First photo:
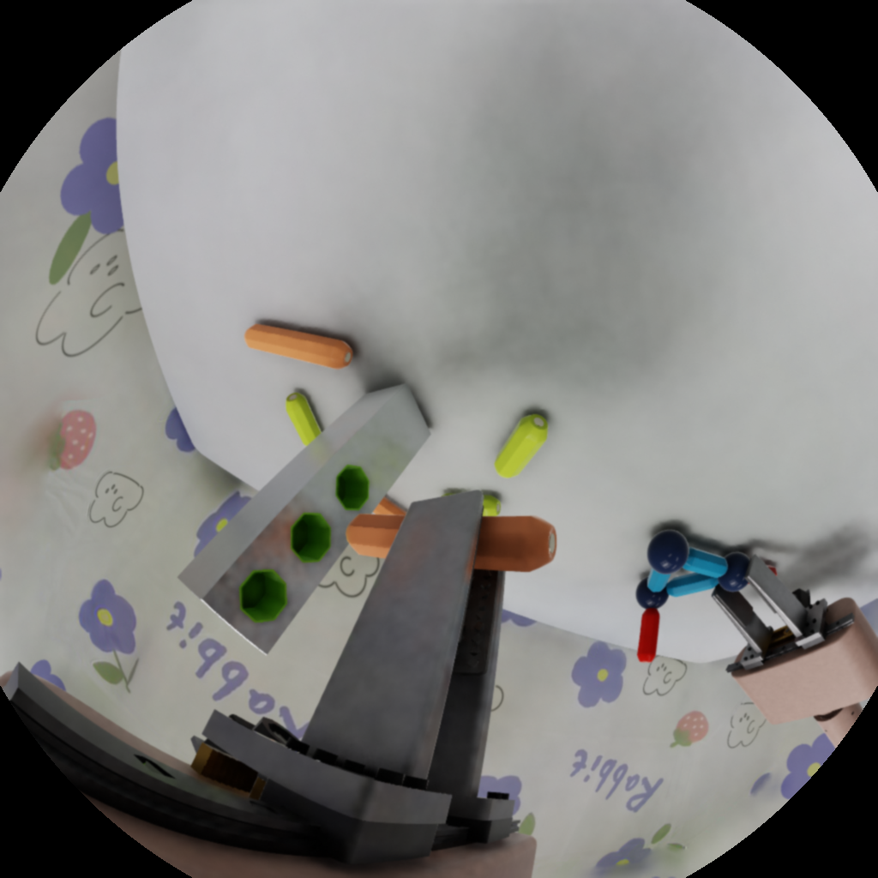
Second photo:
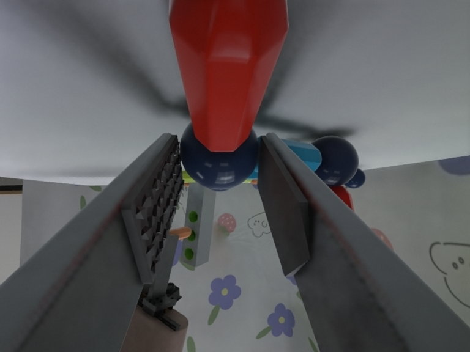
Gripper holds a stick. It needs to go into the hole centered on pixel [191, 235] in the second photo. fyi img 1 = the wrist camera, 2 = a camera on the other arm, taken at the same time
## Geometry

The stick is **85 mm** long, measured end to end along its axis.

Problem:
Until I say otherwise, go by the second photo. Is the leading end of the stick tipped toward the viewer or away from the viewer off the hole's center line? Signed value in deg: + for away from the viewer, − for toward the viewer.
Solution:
0
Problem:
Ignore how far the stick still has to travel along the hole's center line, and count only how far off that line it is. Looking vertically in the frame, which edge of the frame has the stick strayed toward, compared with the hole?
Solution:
The top edge
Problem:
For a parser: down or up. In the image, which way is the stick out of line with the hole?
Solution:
up
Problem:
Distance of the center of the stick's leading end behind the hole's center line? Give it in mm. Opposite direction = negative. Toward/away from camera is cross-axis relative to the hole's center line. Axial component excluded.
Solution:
-11.3
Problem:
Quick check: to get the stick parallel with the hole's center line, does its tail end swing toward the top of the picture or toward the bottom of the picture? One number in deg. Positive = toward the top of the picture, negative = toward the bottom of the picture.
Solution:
0
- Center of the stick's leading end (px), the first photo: (355, 533)
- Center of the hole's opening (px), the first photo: (311, 537)
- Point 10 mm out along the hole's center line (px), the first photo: (325, 540)
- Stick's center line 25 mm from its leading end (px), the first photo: (398, 537)
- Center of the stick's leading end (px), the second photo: (189, 231)
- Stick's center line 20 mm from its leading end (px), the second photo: (180, 233)
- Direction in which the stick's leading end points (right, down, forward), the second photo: [0.52, 0.06, 0.85]
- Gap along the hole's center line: 13.9 mm
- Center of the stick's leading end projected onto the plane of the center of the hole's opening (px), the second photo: (194, 229)
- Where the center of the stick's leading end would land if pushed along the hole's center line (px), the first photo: (334, 530)
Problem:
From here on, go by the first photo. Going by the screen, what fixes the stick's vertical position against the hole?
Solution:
Bring it lower
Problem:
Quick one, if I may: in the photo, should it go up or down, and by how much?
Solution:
Down, 4.8 mm
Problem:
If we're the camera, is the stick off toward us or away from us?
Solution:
away from us
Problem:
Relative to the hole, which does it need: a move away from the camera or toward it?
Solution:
toward
